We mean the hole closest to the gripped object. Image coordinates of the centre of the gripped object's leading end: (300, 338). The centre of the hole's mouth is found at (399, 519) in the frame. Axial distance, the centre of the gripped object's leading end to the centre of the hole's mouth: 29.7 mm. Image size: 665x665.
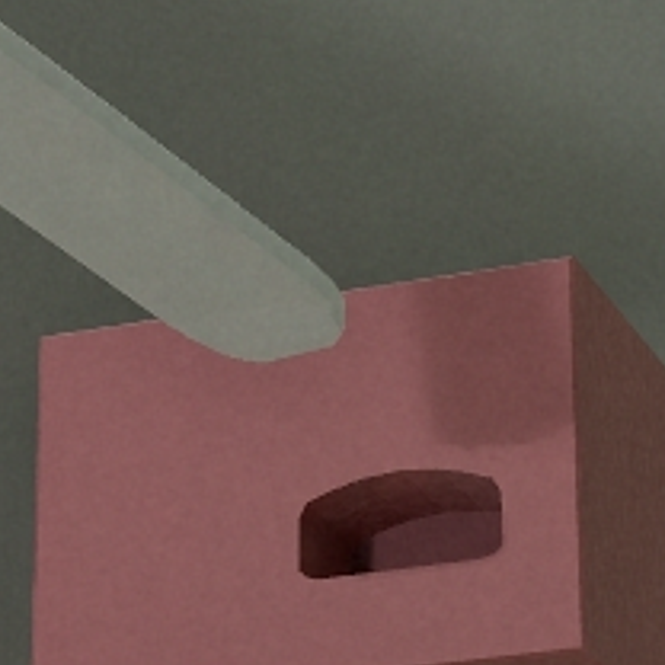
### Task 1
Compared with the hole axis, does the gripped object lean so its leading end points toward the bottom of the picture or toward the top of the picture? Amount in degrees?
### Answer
down, 6°
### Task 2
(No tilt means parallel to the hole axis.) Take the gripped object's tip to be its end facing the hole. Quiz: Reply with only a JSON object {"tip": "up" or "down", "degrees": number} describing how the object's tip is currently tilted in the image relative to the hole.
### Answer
{"tip": "down", "degrees": 6}
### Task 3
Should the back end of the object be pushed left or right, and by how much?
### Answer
Right, 11°
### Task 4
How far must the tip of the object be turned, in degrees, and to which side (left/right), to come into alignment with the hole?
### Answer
11 degrees, left
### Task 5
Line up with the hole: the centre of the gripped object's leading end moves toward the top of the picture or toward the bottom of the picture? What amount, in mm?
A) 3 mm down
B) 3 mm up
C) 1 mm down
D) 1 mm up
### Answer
A
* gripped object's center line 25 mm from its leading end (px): (72, 171)
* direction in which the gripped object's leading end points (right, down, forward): [0.49, 0.38, 0.78]
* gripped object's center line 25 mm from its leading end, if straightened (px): (141, 195)
